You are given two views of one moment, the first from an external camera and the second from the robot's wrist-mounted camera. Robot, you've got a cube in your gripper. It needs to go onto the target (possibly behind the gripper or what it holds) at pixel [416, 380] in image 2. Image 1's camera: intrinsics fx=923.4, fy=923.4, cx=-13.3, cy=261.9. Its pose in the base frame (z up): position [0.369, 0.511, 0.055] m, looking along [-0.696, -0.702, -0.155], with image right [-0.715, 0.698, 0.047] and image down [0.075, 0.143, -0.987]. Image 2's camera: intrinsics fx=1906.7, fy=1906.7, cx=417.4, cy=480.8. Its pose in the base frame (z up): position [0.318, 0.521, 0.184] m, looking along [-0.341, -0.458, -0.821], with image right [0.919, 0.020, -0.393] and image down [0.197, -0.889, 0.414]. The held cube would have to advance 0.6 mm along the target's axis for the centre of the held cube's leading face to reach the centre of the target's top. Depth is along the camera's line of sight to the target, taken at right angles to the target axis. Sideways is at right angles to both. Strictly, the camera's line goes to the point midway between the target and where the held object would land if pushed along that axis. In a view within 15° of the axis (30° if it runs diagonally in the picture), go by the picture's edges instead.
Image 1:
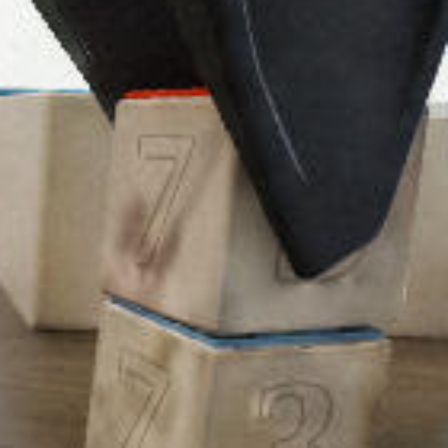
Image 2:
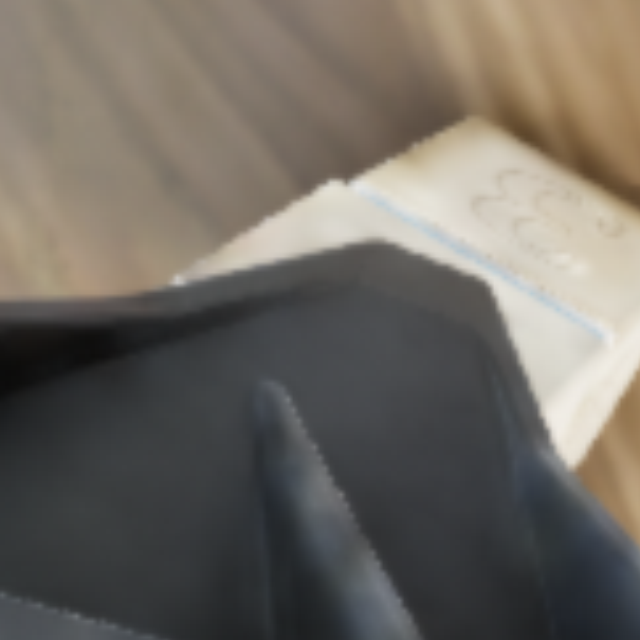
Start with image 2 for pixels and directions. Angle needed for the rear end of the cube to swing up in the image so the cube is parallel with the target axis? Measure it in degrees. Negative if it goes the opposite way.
1.2
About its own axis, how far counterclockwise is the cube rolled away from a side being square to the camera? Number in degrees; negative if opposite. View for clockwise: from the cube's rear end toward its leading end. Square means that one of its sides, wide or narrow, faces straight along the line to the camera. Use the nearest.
15.9
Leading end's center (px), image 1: (241, 308)
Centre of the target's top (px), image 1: (239, 311)
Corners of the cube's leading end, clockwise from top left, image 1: (96, 294), (263, 286), (407, 323), (213, 337)
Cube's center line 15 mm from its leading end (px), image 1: (248, 201)
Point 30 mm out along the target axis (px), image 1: (259, 94)
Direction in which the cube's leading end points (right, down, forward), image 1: [-0.02, 0.99, 0.14]
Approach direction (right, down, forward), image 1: [-0.05, 0.99, 0.16]
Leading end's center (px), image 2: (412, 379)
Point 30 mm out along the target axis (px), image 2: (273, 515)
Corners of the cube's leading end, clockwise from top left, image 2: (333, 172), (615, 340), (486, 572), (231, 414)
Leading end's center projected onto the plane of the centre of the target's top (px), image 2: (414, 377)
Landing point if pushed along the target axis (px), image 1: (241, 312)
